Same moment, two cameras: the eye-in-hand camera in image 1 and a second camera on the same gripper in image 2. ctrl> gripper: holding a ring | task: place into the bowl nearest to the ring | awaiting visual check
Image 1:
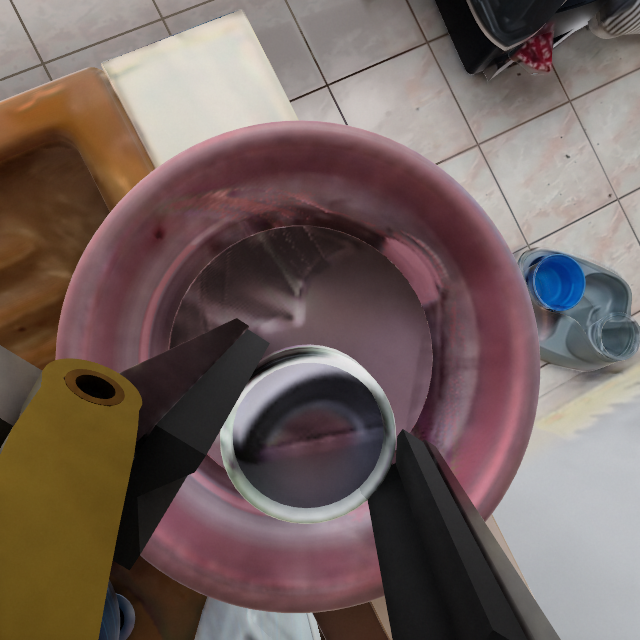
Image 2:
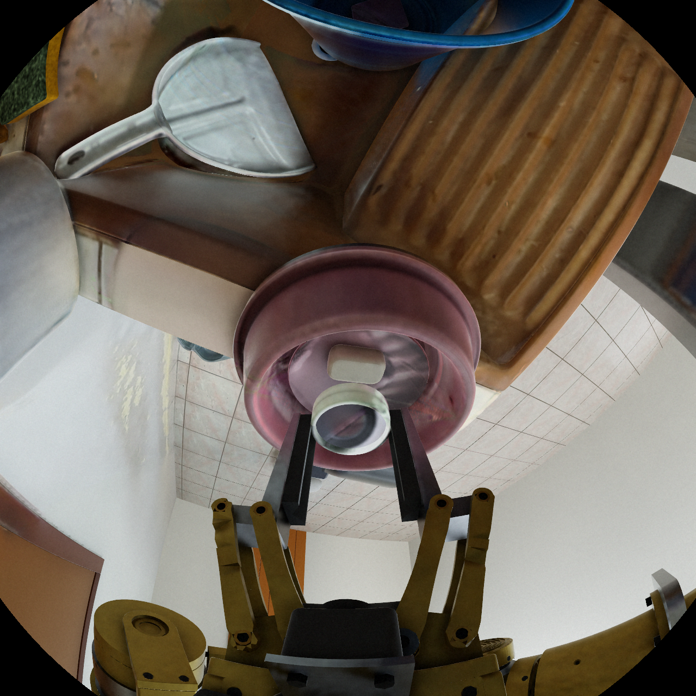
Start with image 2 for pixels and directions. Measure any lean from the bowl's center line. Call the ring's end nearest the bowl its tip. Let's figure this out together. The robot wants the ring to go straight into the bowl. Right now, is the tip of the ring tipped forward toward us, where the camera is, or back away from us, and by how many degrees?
Back away from us, 7 degrees.
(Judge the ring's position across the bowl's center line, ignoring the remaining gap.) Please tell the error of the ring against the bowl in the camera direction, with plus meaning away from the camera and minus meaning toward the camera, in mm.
-19.1 mm
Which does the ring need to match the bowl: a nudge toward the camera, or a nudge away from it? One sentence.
It needs a nudge away from the camera.
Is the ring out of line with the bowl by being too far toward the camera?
Yes
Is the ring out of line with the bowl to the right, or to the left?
left
